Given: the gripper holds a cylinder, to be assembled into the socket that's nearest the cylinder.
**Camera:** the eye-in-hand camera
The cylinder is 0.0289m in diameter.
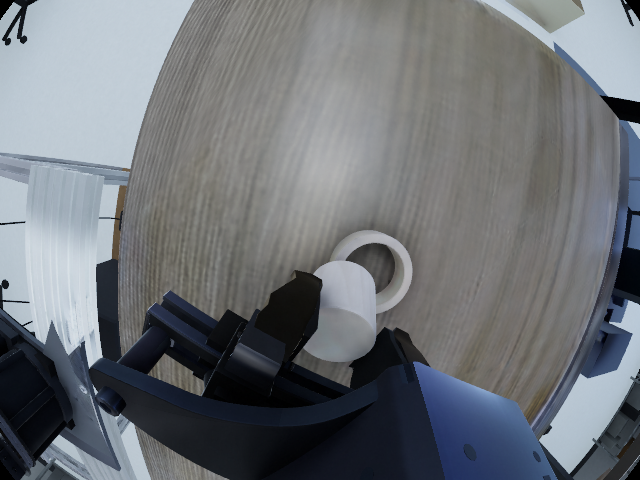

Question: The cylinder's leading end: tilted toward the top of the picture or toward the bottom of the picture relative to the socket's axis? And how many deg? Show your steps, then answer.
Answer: Leading end at (342, 288)
30 mm back along its center line: (334, 337)
If it were straight, that would be at (354, 316)
The difference has a component of 22.8 px toward the bottom of the picture
At about 2.56 px/mm, that's 22.8 / 2.56 = 8.9 mm
Its rear end leans asin(8.9 / 30) = 17° that way, so its leading end points toward the top of the picture
Answer: up, 17°
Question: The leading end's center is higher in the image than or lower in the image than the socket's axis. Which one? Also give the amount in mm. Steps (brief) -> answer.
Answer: Leading end at (342, 288), socket at (373, 276)
Gap along the axis ≈ 9.0 mm
Pushed straight in, it lands at (339, 282)
Its miss has a component of 5.6 px toward the bottom of the picture
Scale that way ≈ 2.01 px/mm
Offset = 5.6 / 2.01 = 2.8 mm
Answer: lower, 2.8 mm
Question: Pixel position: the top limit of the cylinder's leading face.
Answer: (342, 260)
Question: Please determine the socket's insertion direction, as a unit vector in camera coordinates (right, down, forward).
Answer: [-0.06, -0.14, 0.99]
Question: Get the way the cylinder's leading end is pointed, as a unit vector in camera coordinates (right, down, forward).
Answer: [0.16, -0.43, 0.89]
